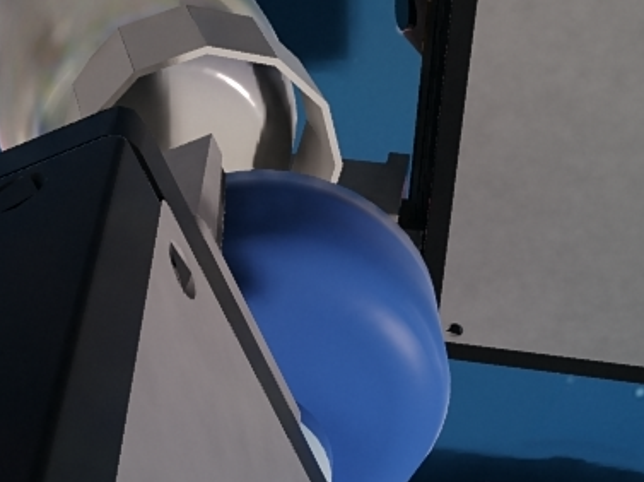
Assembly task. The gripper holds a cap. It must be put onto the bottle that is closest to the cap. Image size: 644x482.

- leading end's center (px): (264, 323)
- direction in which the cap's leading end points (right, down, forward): [0.03, -0.57, 0.82]

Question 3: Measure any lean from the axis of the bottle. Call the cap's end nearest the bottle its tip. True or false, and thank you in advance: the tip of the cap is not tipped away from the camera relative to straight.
False

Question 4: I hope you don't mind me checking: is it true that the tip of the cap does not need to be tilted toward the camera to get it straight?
No

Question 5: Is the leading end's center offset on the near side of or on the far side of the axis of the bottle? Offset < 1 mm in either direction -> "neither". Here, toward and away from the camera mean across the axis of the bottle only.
far side

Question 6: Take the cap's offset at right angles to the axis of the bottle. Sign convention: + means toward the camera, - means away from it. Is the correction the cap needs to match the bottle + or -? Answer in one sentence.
The correction is +.

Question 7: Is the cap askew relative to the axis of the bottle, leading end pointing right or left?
right

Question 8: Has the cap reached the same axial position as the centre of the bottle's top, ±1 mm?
no
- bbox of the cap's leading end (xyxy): [93, 170, 436, 453]
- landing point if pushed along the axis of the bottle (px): (219, 214)
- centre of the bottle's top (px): (209, 179)
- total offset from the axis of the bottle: 8.5 mm
